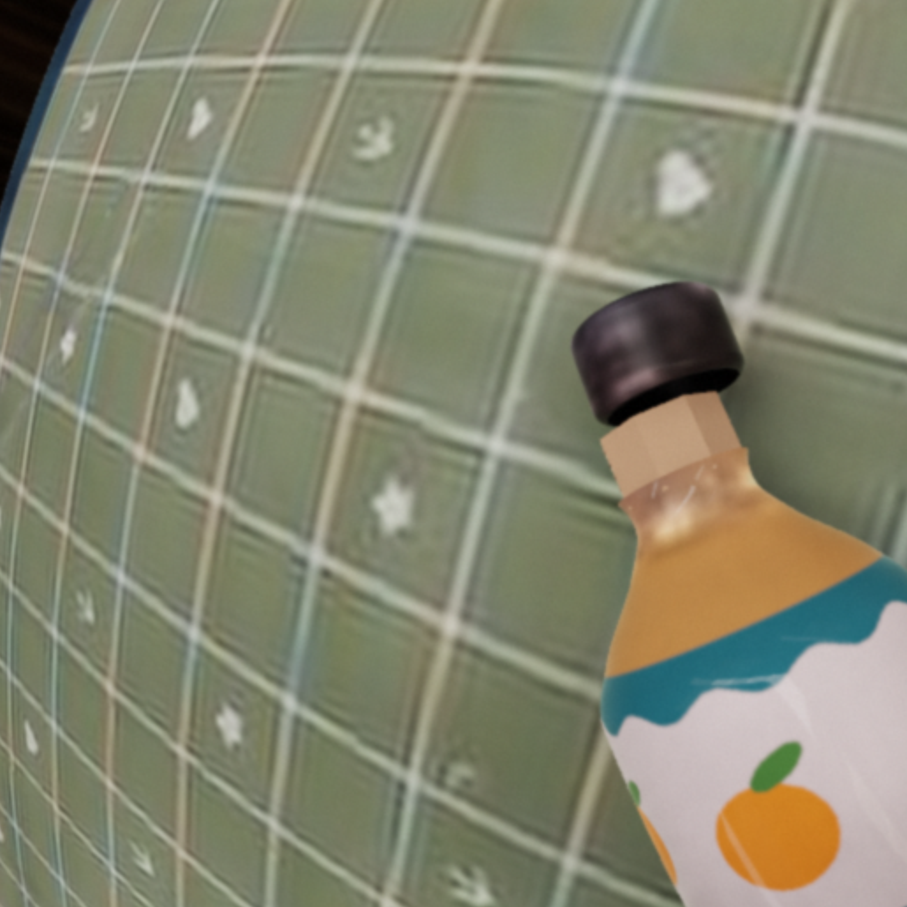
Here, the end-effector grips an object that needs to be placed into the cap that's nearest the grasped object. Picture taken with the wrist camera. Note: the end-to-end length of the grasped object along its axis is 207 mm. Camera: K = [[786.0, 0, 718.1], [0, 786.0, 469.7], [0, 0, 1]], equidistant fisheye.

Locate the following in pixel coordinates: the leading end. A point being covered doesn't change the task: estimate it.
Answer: [658, 420]

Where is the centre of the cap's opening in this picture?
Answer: [673, 397]

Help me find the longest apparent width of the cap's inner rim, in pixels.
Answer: 141 px

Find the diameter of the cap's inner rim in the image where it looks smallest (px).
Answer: 31 px

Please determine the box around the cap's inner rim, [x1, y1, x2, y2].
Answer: [607, 367, 739, 425]

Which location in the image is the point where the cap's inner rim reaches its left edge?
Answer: [607, 423]

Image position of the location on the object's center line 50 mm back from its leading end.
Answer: [766, 668]

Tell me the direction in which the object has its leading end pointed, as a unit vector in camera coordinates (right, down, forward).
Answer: [-0.40, -0.91, 0.12]

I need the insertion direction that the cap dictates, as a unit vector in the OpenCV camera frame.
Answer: [-0.36, -0.93, 0.11]

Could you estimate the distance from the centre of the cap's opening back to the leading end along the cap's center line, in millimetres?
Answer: 2.6 mm

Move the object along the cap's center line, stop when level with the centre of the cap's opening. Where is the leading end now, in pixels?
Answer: [653, 407]

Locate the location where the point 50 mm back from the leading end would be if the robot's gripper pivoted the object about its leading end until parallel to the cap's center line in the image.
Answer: [754, 673]

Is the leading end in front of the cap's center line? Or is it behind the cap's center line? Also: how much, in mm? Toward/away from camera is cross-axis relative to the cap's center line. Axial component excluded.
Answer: Behind, 1.9 mm

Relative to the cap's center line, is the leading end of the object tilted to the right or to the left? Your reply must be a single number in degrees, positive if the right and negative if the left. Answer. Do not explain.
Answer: -3

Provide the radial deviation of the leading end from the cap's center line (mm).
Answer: 4.6 mm

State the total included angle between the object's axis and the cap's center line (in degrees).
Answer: 3°
